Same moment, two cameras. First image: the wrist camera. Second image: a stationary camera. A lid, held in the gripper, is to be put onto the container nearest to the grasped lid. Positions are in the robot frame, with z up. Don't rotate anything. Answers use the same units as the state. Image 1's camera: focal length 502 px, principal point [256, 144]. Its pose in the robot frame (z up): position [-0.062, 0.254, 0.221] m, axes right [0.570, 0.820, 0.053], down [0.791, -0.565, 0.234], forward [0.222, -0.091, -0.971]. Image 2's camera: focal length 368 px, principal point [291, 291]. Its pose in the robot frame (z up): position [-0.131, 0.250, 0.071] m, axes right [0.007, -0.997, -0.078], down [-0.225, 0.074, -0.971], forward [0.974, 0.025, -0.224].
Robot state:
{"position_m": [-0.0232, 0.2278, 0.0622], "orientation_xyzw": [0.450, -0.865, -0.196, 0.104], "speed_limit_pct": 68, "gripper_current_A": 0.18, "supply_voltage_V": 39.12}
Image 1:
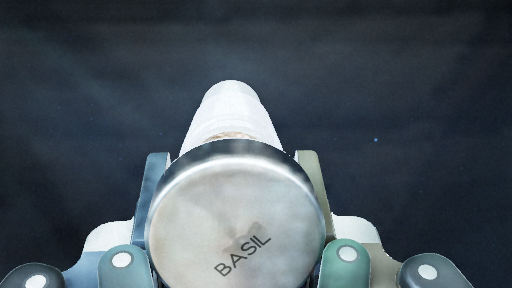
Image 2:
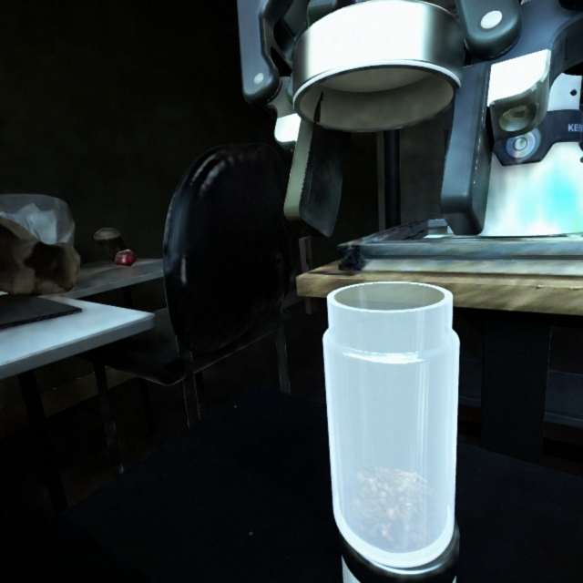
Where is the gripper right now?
[-0.0232, 0.2278, 0.0622]
